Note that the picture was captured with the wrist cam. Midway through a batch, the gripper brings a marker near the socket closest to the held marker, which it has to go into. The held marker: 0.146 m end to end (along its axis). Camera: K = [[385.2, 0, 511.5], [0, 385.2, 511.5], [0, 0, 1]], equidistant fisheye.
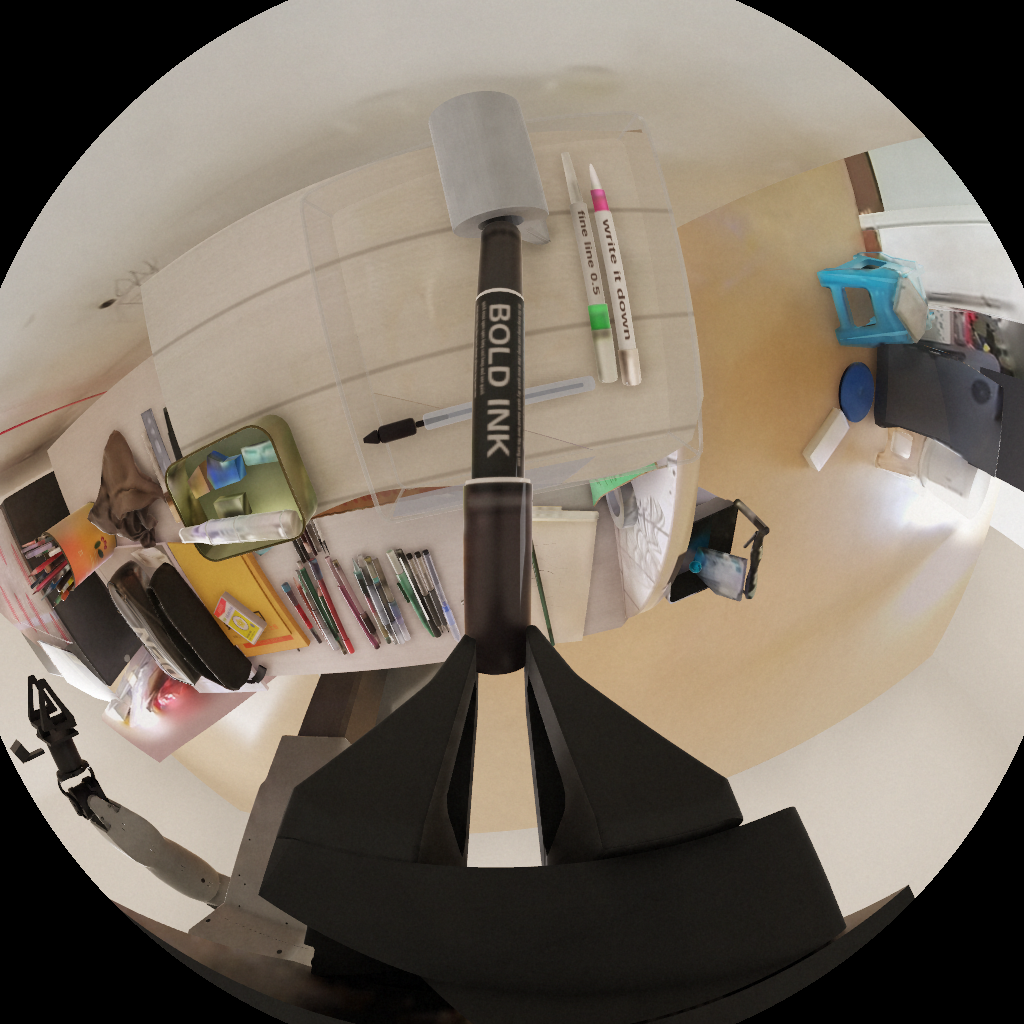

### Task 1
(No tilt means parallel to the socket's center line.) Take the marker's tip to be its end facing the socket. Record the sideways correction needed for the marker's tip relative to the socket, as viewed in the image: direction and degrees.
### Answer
Left, 9°

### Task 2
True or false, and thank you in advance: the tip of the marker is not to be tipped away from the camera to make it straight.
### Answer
True

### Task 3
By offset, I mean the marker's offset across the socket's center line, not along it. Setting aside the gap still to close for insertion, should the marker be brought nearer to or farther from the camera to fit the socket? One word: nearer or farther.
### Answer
farther
